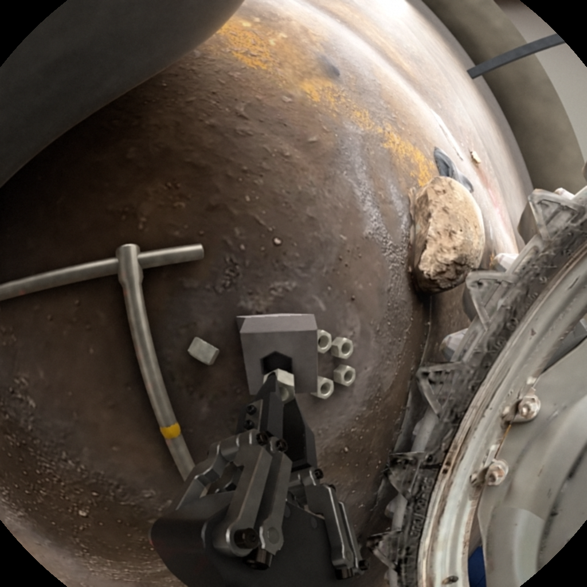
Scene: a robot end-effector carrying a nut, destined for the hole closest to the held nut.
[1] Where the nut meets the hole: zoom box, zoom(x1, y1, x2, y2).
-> zoom(230, 310, 330, 410)
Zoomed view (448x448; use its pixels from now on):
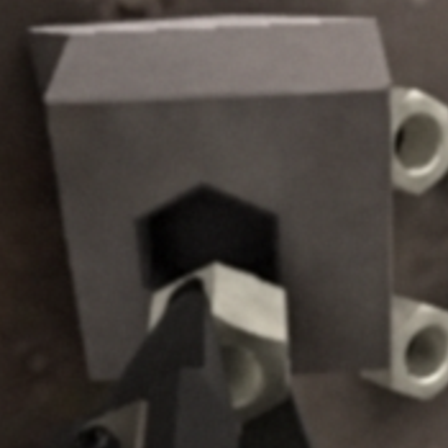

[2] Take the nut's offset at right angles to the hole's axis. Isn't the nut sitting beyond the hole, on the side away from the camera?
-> Yes

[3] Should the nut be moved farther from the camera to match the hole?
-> No

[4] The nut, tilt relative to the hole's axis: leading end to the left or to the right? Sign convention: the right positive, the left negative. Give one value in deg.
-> 0
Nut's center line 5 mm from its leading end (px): (220, 336)
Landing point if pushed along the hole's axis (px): (223, 294)
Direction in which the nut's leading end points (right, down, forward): [-0.01, -0.35, 0.94]
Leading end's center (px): (221, 315)

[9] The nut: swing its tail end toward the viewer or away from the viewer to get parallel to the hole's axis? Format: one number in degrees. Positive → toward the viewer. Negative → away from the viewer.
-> 3

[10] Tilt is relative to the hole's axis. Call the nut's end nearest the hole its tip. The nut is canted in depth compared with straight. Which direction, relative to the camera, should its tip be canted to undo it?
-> Away from the camera
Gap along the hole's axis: 5.5 mm

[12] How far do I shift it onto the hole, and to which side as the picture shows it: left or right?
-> 2.6 mm to the left

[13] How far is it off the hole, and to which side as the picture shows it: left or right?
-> 2.6 mm to the right
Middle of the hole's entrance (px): (208, 252)
